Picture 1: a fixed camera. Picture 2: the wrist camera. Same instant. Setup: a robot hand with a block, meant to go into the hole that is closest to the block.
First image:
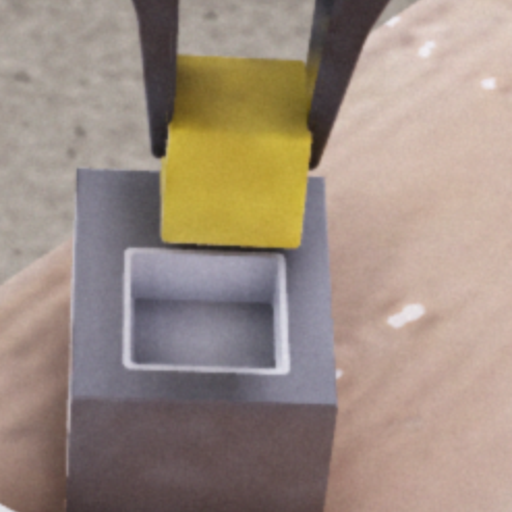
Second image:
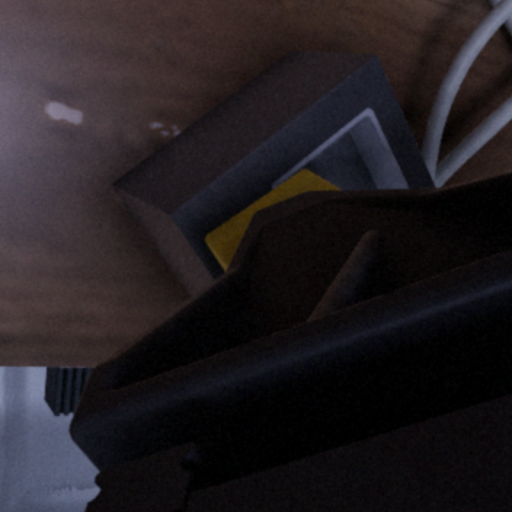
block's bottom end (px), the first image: [228, 206]
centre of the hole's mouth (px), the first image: [205, 309]
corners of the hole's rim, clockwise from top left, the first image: [130, 252], [278, 257], [282, 369], [129, 363]
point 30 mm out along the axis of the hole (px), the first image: [216, 191]
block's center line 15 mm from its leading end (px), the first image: [235, 139]
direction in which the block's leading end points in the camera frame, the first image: [-0.04, 0.82, 0.57]
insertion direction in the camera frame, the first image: [-0.03, 0.72, 0.69]
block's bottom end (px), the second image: [282, 248]
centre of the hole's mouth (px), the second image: [349, 199]
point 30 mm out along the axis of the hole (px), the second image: [438, 227]
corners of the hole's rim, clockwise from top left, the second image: [276, 187], [368, 113], [414, 210], [331, 281]
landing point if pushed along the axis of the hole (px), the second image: [270, 242]
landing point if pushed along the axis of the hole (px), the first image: [227, 226]
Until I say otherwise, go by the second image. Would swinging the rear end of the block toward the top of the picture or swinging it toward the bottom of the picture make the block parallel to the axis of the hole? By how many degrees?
7° up
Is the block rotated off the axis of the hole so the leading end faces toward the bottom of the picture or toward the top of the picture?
up
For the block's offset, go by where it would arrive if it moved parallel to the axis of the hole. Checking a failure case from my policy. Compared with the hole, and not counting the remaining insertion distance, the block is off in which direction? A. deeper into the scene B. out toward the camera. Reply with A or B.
B
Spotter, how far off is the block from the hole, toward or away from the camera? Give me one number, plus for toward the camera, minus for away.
+15.2 mm
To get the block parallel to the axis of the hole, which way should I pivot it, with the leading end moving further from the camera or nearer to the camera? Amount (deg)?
6° nearer
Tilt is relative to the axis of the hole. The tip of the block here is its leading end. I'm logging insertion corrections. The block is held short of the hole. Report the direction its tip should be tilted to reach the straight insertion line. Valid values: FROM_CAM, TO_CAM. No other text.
TO_CAM
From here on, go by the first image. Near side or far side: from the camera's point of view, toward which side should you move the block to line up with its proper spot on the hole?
Near side
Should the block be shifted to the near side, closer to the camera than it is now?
Yes
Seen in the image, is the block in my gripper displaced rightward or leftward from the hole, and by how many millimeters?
Rightward, 2.5 mm
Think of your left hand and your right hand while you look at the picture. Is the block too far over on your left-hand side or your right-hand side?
It's too far over on the right-hand side.
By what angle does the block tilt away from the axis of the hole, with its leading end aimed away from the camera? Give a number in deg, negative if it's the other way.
-9
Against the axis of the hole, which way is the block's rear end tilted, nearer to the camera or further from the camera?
further
